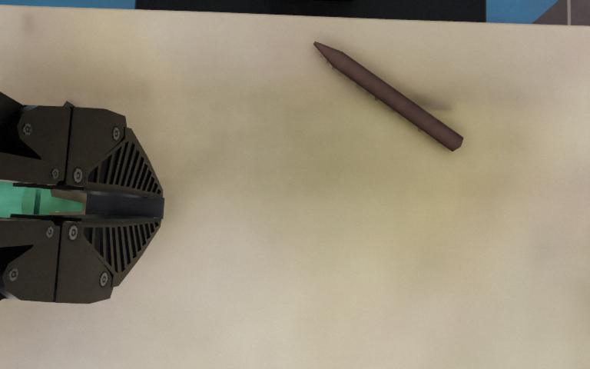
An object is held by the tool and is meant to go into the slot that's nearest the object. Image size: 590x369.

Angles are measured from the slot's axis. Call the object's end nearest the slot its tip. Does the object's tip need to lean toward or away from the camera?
It needs to lean toward the camera.

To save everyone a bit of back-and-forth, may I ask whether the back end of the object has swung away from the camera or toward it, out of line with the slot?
Toward
